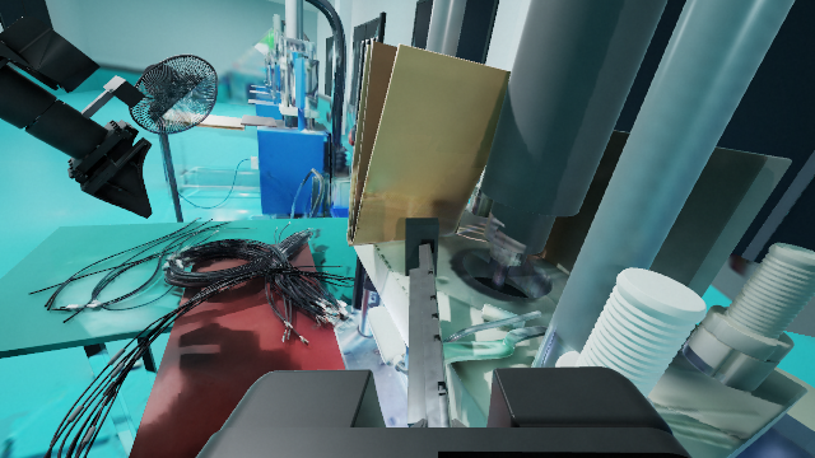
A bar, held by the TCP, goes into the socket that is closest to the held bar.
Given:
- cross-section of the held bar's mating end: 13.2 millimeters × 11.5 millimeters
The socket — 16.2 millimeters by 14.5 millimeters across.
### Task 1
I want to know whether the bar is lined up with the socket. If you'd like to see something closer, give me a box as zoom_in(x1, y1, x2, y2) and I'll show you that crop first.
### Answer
zoom_in(360, 180, 490, 310)
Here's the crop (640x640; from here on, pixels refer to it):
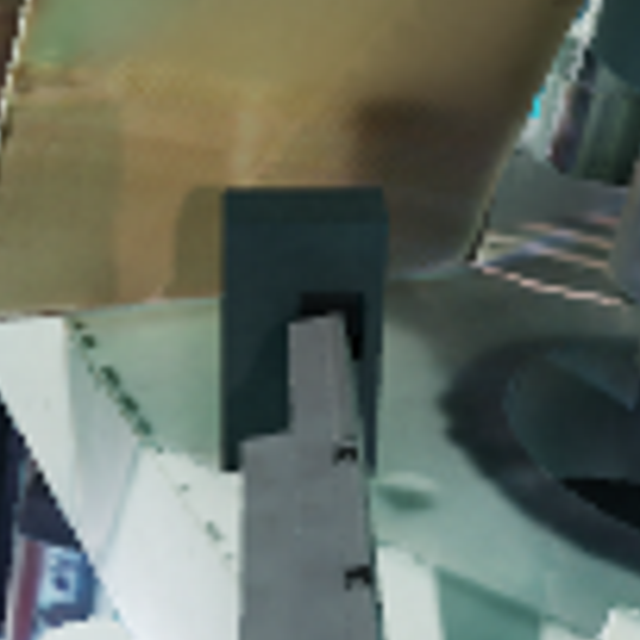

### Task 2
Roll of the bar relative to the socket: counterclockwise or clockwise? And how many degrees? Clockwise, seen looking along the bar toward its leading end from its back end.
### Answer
Unclear from this view: probably between 3° counterclockwise and 31° counterclockwise. I'd look again from closer, or from another side.

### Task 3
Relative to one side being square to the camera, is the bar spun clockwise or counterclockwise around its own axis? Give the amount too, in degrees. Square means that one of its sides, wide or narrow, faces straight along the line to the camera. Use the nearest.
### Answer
Hard to tell from this view: probably between 8° clockwise and 21° counterclockwise. A closer look or another angle would help.

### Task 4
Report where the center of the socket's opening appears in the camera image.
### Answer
(330, 326)

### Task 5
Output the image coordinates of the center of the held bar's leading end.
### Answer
(321, 343)

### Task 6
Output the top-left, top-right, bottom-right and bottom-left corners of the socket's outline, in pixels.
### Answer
(299, 293), (365, 294), (362, 358), (297, 358)

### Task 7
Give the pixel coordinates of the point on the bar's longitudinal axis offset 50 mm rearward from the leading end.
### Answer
(331, 475)

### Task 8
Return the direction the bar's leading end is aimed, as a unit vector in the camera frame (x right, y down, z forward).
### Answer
[0.01, -0.42, 0.91]

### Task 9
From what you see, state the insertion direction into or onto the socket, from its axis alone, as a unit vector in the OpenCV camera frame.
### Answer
[0.00, -0.41, 0.91]

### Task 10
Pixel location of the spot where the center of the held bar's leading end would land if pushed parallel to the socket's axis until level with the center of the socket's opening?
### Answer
(318, 316)
